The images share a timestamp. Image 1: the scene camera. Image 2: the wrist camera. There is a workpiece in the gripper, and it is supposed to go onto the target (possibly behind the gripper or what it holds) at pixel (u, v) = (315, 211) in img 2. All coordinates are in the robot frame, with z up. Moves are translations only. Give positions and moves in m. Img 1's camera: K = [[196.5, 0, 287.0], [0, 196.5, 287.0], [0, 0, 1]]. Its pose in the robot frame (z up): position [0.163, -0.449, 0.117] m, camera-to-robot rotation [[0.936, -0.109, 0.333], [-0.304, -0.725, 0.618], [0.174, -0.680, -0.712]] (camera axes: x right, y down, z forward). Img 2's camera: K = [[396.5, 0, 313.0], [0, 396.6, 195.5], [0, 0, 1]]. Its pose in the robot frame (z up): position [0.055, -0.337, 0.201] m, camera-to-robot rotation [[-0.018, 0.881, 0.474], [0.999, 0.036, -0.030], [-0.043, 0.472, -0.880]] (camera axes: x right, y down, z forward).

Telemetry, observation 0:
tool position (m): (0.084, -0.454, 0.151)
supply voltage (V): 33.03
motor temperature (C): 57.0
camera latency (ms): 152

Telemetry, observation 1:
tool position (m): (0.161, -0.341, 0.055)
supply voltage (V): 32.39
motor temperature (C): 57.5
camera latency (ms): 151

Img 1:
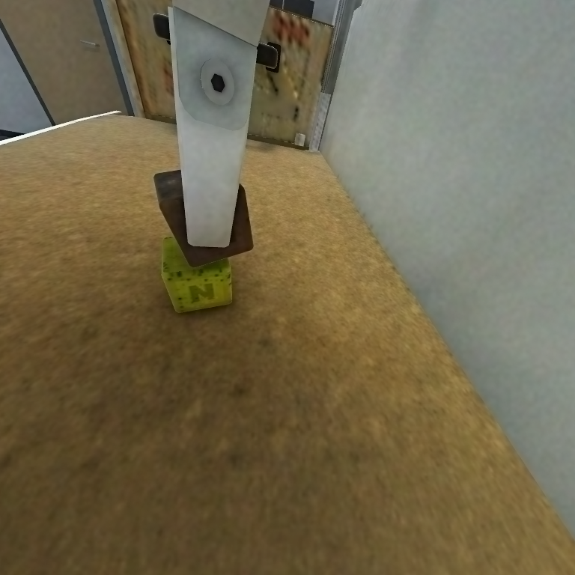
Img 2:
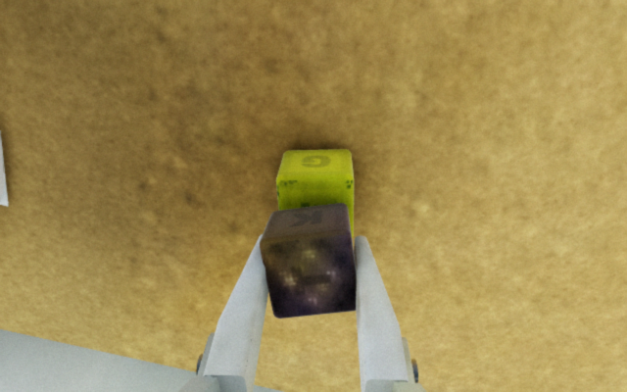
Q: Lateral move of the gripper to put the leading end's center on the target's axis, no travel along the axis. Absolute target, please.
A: (0.148, -0.341, 0.055)
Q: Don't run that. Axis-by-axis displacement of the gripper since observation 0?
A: (0.077, 0.113, -0.096)
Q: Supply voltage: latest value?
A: 32.39 V
